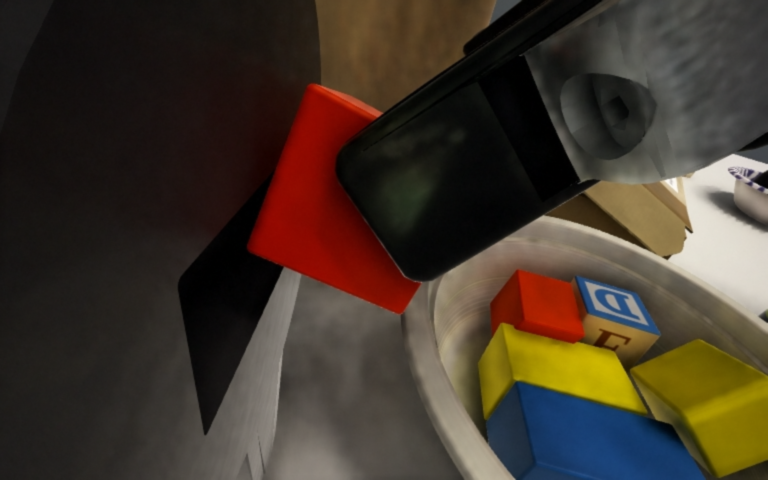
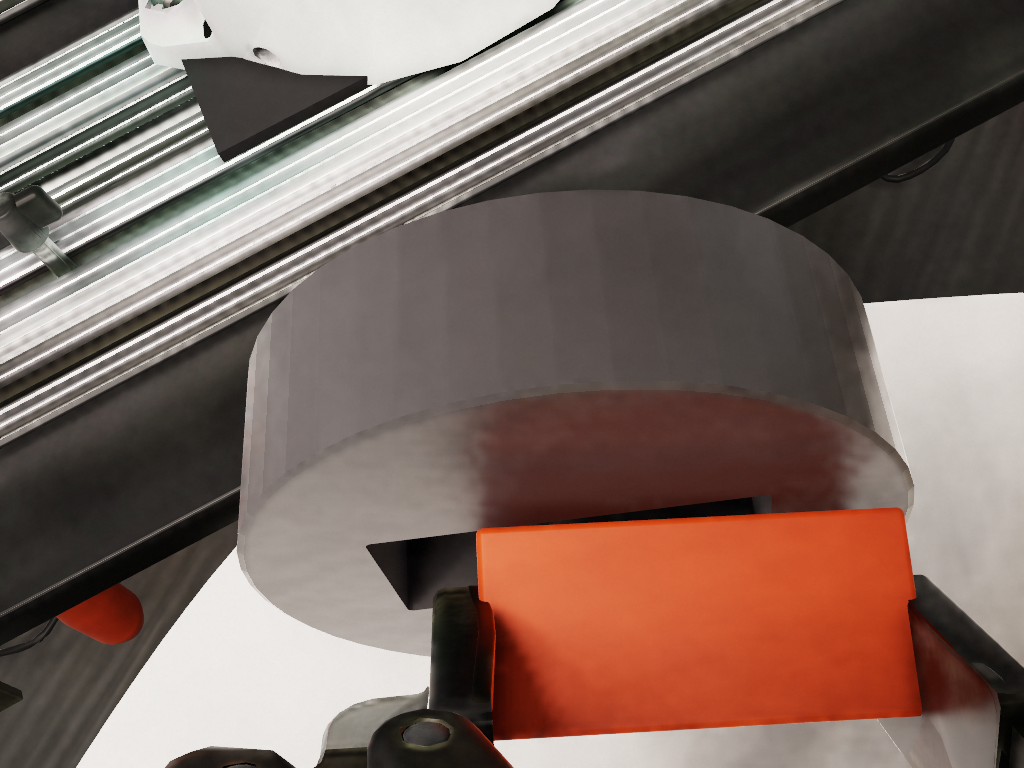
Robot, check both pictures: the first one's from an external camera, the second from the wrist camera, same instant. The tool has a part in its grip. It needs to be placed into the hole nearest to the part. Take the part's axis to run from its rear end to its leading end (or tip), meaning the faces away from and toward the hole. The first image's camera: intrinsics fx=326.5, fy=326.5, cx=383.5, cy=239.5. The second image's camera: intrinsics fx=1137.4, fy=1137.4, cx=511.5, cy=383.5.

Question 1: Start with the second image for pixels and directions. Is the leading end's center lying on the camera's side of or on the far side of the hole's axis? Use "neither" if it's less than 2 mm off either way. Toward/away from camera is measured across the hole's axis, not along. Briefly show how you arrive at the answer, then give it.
The second image: leading end at (675, 530), hole at (575, 557)
The first image: leading end at (312, 148), hole at (270, 241)
Let g be the gap along the axis, d the offset away from the second image's camera, and s the offset to the right in the second image
s ≈ 15.9 mm
In the second image it looks -2.5 mm out along the axis: 0.92 g + 0.38 d - 0.02 s = -2.5
In the first image it looks -22.1 mm across the axis (down is positive): 0.83 d - 0.55 s = -22.1
Solving: g = 4.3 mm, d = -16.1 mm
Final answer: camera's side
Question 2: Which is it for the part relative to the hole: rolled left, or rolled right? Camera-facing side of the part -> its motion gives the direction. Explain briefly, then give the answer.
Across its leading end, its midline runs from (476, 540) to (873, 520)
Matched to the hole, that would run from (478, 544) to (881, 515)
So it's rolled about 9° right
Final answer: right
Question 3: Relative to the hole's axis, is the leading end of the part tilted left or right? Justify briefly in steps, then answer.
Leading end at (675, 530)
20 mm back along its center line: (688, 670)
If it were straight, that would be at (696, 663)
The difference has a component of 6.4 px left
At about 7.16 px/mm, that's 6.4 / 7.16 = 0.9 mm
Its rear end leans asin(0.9 / 20) = 3° that way, so its leading end points right
Final answer: right
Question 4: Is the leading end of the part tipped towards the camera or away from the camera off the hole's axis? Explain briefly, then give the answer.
If it were straight, the part would be seen about 67° from end-on
It's seen about 82° from end-on
Its rear end leans 82 - 67 = 15° away from the camera, so its leading end points towards the camera
Final answer: towards
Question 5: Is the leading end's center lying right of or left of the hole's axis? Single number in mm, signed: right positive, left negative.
+15.9
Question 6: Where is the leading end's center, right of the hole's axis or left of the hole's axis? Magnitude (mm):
right, 15.9 mm
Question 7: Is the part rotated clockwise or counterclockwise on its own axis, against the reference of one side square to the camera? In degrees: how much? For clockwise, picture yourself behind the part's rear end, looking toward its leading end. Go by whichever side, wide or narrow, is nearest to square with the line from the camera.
clockwise, 10°
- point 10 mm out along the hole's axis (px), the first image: (319, 249)
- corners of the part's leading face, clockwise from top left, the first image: (307, 80), (348, 94), (314, 175), (243, 252)
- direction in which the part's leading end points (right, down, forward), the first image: [-0.89, -0.41, -0.18]
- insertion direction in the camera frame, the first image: [-0.98, -0.17, -0.09]
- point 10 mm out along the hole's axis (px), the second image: (581, 616)
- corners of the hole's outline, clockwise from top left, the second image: (364, 545), (772, 494), (765, 569), (408, 611)
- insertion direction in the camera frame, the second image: [-0.07, -0.85, 0.52]
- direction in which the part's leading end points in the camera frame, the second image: [-0.05, -0.96, 0.27]
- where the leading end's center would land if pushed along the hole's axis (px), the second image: (672, 505)
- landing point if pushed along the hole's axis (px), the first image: (293, 145)
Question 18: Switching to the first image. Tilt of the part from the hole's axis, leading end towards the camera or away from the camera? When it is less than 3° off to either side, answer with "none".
towards
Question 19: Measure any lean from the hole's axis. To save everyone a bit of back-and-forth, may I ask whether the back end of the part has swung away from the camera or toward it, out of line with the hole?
Away
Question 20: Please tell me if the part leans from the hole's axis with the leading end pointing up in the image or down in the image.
up
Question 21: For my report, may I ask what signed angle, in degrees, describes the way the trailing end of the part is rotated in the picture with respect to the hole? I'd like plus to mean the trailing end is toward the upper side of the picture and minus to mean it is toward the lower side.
-15°
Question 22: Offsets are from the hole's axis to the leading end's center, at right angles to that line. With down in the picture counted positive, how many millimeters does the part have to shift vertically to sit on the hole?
21.1 mm
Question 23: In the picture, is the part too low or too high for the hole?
It's too high in the picture.
